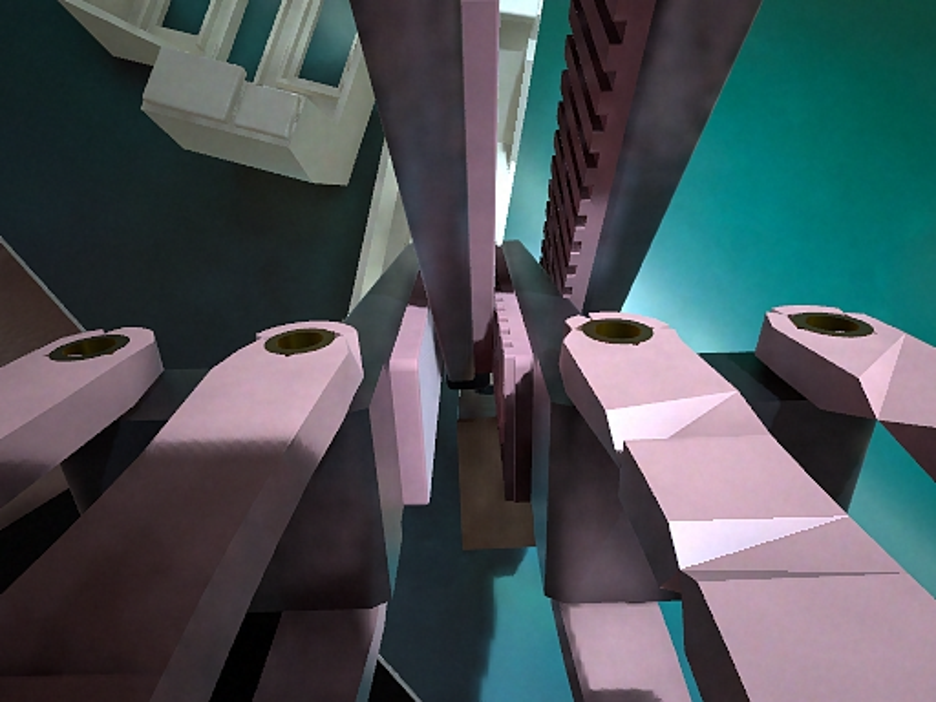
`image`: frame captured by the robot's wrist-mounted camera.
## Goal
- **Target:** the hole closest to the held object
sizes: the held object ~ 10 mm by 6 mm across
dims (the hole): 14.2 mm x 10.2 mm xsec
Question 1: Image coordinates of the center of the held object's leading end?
(468, 387)
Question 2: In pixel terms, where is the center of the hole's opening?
(509, 388)
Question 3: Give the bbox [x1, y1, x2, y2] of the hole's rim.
[477, 383, 542, 394]
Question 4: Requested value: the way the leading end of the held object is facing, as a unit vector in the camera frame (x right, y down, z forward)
[0.03, 0.97, 0.25]
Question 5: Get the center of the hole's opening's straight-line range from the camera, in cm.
11.8 cm
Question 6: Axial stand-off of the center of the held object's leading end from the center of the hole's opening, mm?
0.6 mm
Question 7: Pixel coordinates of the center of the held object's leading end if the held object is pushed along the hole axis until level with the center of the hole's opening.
(468, 390)
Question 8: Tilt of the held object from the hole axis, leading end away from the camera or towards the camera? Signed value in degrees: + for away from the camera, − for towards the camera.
7
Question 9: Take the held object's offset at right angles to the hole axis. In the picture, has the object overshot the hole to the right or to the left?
It has overshot to the left.
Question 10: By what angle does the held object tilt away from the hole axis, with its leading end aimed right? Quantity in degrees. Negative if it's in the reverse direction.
-1
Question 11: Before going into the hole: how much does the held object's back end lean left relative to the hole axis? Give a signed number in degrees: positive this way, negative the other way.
-1
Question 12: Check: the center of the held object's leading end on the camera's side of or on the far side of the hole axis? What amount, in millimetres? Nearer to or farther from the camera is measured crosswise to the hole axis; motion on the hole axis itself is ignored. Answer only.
0.5 mm to the camera's side
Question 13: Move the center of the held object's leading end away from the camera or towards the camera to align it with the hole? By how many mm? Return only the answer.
0.5 mm away
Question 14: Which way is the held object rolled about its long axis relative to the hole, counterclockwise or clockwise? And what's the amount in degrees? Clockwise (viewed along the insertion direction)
7° counterclockwise
